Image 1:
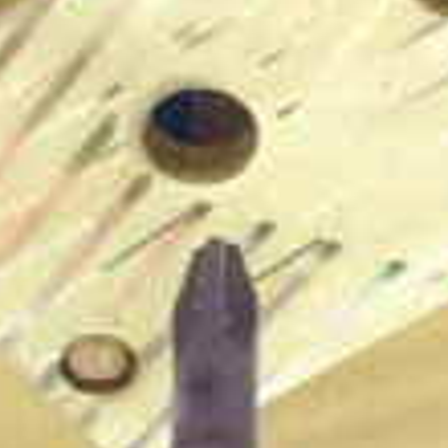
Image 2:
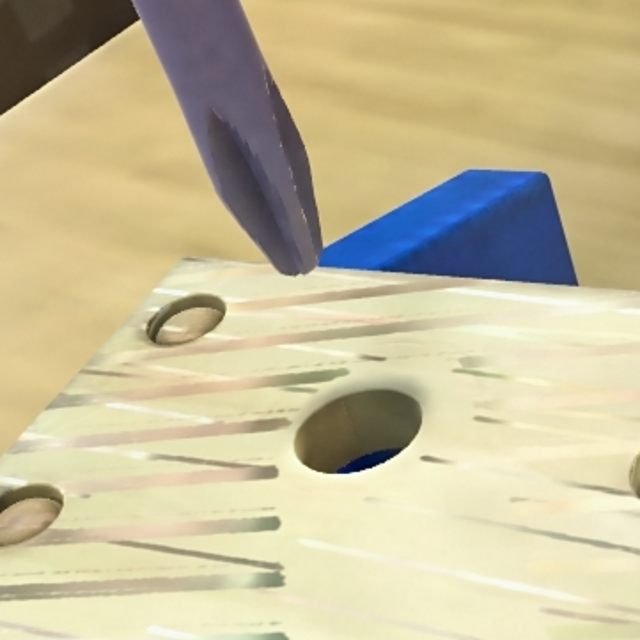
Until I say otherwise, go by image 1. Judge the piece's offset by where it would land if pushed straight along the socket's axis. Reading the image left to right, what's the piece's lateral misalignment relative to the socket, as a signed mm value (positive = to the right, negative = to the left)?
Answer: +2.4 mm
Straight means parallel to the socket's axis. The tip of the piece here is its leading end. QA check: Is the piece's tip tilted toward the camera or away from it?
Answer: The tip is tilted 3° toward the camera.
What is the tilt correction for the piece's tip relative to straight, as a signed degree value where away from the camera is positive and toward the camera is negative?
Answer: +3°
